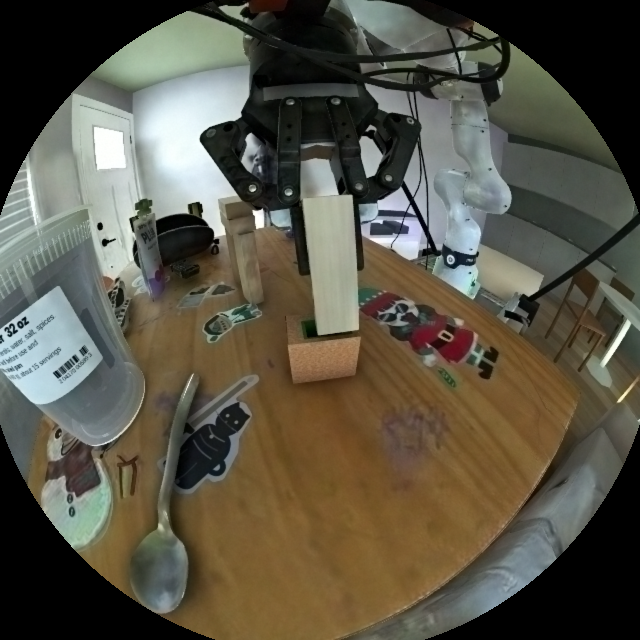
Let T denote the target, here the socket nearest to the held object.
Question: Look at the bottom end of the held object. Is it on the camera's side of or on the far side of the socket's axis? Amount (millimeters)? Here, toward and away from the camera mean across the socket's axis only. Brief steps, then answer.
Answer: Bottom at [336, 327], socket at [326, 327]
Gap along the axis ≈ 4.0 mm
Pushed straight in, it lands at [336, 332]
Its miss has a component of 4.7 px towards the camera
Scale that way ≈ 1.01 px/mm
Offset = 4.7 / 1.01 = 4.7 mm
Final answer: 4.7 mm to the camera's side
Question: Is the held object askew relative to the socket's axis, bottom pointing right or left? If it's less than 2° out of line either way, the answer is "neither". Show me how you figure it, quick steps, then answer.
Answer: Bottom at [336, 327]
50 mm back along its center line: [329, 244]
If it were straight, that would be at [339, 247]
The difference has a component of 9.7 px left
At about 1.96 px/mm, that's 9.7 / 1.96 = 4.9 mm
Its upper end leans asin(4.9 / 50) = 6° that way, so its bottom points right
Final answer: right
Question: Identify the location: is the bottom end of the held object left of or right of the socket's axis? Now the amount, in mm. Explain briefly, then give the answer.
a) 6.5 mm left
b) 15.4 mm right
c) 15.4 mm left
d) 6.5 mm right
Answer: Bottom at [336, 327], socket at [326, 327]
Gap along the axis ≈ 4.0 mm
Pushed straight in, it lands at [336, 332]
Its miss has a component of 10.4 px right
Scale that way ≈ 1.6 px/mm
Offset = 10.4 / 1.6 = 6.5 mm
Final answer: d
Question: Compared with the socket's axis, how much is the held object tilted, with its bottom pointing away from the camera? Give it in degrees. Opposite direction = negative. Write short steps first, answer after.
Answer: If it were straight, the held object would be seen about 51° from end-on
It's seen about 61° from end-on
Its upper end leans 61 - 51 = 10° away from the camera, so its bottom points towards the camera
Final answer: -10
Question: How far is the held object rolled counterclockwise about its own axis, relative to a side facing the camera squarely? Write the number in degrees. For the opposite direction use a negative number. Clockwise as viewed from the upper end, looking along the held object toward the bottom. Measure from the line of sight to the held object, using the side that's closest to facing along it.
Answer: 8
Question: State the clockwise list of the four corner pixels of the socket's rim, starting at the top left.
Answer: [304, 321], [342, 317], [349, 332], [307, 337]
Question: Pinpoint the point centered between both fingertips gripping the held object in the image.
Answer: [330, 270]
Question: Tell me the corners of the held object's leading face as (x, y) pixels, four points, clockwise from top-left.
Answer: [315, 324], [353, 319], [359, 330], [317, 336]
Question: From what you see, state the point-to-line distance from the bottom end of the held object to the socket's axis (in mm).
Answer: 8.0
